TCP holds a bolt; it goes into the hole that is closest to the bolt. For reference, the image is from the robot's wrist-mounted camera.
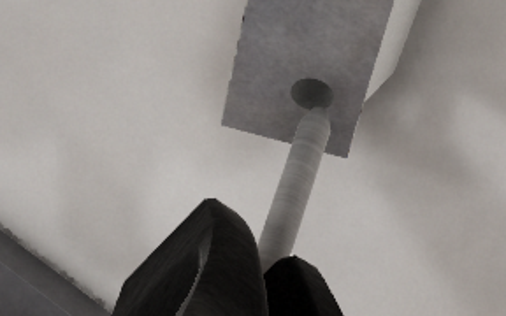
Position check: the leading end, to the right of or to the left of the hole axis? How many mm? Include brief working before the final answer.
Leading end at (320, 110), hole at (312, 94)
Gap along the axis ≈ 3.6 mm
Pushed straight in, it lands at (323, 97)
Its miss has a component of 11.7 px to the right
Scale that way ≈ 5.28 px/mm
Offset = 11.7 / 5.28 = 2.2 mm
Answer: 2.2 mm right
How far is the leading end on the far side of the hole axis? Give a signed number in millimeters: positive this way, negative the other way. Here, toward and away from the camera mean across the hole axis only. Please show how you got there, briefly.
Leading end at (320, 110), hole at (312, 94)
Gap along the axis ≈ 3.6 mm
Pushed straight in, it lands at (323, 97)
Its miss has a component of 0.3 px further from the camera
Scale that way ≈ 3.81 px/mm
Offset = 0.3 / 3.81 = 0.1 mm
Answer: 0.1
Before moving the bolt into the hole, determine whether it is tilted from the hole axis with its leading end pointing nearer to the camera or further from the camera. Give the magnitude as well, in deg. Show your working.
If it were straight, the bolt would be seen about 45° from end-on
It's seen about 52° from end-on
Its rear end leans 52 - 45 = 7° further from the camera, so its leading end points nearer to the camera
Answer: 7 degrees nearer
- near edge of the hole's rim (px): (315, 78)
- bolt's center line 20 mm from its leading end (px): (291, 196)
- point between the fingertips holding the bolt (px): (215, 285)
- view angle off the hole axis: 44 degrees
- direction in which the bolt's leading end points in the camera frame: [0.27, -0.66, 0.70]
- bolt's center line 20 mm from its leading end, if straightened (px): (302, 189)
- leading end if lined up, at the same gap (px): (309, 107)
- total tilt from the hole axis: 9 degrees
